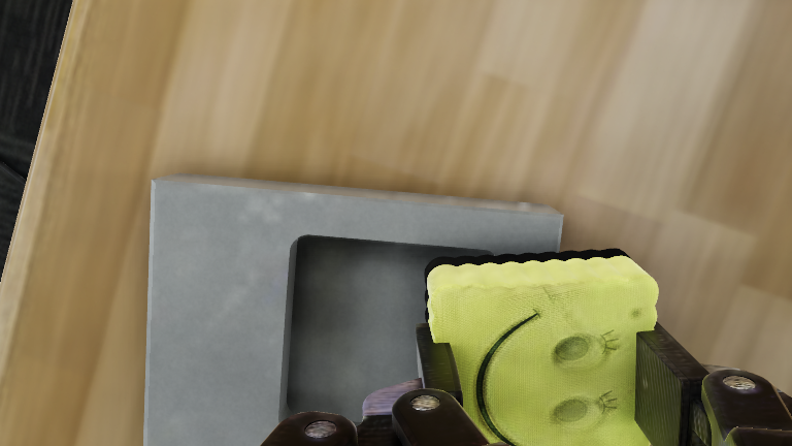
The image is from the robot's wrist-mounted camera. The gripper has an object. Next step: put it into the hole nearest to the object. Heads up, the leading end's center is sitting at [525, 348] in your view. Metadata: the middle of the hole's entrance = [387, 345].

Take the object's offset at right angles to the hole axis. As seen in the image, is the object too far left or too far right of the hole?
Too far right
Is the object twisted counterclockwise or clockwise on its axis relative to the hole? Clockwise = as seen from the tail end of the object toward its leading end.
counterclockwise
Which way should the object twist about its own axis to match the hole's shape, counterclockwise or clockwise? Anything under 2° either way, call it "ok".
clockwise
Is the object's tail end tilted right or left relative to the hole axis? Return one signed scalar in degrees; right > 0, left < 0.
1
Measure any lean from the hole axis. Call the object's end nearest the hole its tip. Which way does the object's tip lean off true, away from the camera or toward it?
Toward
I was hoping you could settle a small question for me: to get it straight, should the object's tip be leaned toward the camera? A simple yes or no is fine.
No
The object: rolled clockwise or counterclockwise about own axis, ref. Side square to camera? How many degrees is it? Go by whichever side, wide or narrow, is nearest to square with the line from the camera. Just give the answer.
24° clockwise
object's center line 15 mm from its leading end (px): [539, 375]
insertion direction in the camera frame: [0.01, -0.15, 0.99]
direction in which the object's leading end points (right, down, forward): [-0.02, -0.25, 0.97]
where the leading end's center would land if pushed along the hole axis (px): [522, 342]
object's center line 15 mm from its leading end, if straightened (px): [537, 369]
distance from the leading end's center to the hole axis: 3.53 cm
